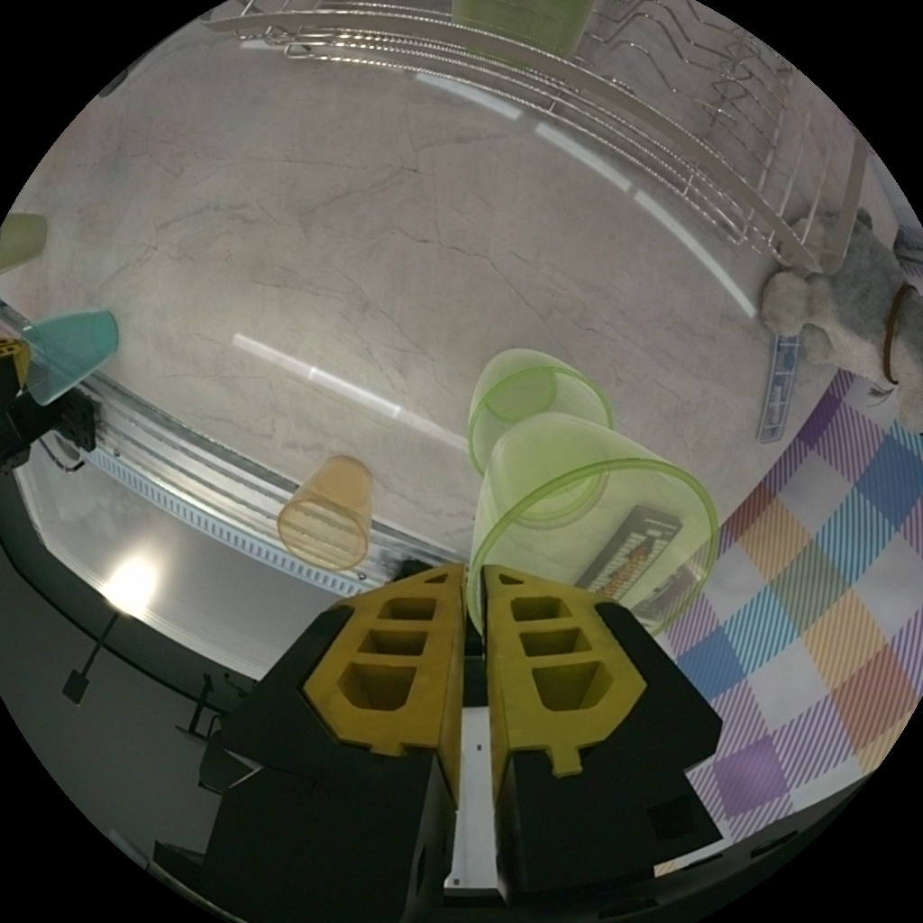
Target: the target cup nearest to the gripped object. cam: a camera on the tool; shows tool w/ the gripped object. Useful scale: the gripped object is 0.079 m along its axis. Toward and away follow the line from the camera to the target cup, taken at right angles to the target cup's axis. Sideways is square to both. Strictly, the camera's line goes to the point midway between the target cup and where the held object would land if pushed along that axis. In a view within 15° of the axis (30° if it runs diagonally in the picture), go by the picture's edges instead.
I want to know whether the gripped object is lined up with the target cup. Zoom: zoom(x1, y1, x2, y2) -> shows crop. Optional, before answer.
zoom(340, 280, 750, 690)
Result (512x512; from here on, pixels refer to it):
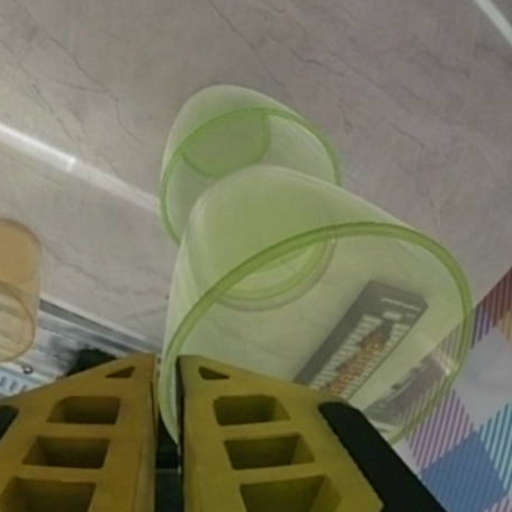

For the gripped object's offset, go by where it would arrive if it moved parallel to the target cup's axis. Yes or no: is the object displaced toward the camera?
Yes

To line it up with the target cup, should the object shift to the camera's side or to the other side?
the other side

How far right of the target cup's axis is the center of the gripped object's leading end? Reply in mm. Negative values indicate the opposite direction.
-3.9

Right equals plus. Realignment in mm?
3.9 mm

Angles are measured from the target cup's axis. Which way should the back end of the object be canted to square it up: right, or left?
It should be canted left.

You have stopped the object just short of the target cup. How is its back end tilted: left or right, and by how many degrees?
Right, 3.0°

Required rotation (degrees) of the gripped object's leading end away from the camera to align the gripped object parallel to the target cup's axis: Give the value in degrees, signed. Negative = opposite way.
-8.3

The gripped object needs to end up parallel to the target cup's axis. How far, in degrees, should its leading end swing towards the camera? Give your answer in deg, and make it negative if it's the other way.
8.3

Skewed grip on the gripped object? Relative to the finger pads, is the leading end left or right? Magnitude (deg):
1.2° left

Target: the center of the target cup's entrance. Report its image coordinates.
[253, 199]

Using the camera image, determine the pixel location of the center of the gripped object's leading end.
[258, 234]

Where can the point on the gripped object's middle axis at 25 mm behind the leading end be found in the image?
[274, 266]

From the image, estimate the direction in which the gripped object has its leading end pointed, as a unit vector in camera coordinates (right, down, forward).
[0.01, -0.39, 0.92]

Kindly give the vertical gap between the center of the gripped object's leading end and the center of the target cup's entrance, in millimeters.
36.7

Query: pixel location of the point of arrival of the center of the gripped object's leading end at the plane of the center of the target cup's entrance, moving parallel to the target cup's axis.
[239, 189]
